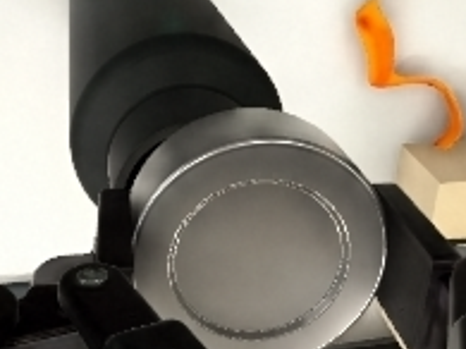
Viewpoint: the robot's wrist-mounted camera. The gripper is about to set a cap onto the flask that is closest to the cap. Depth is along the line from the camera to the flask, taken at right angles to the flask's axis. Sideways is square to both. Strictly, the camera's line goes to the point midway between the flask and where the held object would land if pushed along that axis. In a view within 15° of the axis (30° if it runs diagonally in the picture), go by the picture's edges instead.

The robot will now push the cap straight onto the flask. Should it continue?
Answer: Not yet. Swing the cap's back end 5 degrees away from the camera, pivoting on its leading end. Shift the cap 8.8 mm left and 6.6 mm away from the camera. Then push it straight on.
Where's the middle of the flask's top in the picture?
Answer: (198, 201)
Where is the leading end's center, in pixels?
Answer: (242, 221)
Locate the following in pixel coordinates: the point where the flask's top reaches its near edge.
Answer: (168, 126)
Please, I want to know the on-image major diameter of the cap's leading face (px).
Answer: 237
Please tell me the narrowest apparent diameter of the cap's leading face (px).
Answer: 210
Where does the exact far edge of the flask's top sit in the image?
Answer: (224, 268)
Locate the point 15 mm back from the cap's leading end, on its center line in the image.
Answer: (253, 249)
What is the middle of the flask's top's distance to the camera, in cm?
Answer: 20.2 cm
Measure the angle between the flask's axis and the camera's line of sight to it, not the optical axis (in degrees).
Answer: 29
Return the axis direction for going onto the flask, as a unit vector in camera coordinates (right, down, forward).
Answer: [-0.08, -0.50, 0.86]
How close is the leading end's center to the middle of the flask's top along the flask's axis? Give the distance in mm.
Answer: 28.8 mm
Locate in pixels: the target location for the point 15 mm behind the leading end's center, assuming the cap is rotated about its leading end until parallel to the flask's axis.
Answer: (256, 254)
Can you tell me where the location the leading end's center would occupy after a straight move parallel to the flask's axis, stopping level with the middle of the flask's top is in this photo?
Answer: (220, 170)
